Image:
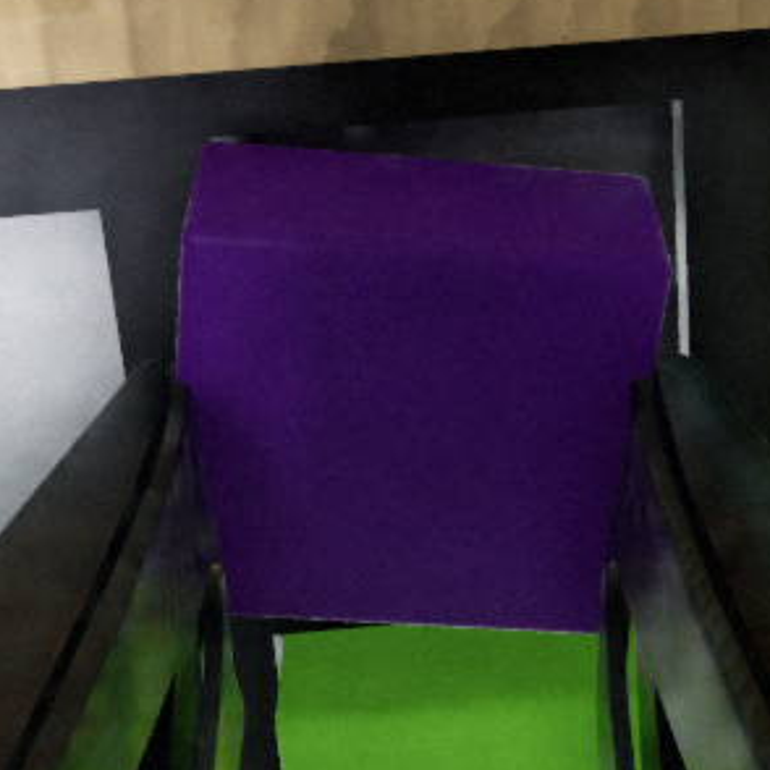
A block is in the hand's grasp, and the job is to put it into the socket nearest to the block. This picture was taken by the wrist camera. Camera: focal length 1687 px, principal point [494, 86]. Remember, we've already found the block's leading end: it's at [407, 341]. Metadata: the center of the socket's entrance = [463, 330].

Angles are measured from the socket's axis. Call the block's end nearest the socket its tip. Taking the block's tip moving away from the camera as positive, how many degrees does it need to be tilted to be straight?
6°
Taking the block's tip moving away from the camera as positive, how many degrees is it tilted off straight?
-6°
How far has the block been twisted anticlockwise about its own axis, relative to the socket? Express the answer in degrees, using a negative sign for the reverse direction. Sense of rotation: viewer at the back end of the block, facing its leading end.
-10
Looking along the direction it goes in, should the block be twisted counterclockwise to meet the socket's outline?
Yes.
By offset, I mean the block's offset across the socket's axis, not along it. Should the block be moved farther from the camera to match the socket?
Yes
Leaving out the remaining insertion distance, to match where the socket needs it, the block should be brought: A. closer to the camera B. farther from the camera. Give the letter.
B
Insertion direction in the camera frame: [-0.06, -0.32, 0.94]
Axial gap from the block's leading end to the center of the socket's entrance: 2.2 mm
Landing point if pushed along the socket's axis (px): [406, 325]
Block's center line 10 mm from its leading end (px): [408, 437]
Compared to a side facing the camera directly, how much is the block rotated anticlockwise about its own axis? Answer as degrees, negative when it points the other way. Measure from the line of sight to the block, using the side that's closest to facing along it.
-6
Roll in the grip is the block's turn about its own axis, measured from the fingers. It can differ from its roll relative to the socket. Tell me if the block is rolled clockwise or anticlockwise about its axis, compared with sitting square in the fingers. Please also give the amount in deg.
Clockwise, 6 degrees
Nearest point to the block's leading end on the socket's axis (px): [464, 346]
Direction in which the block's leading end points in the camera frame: [-0.05, -0.43, 0.90]
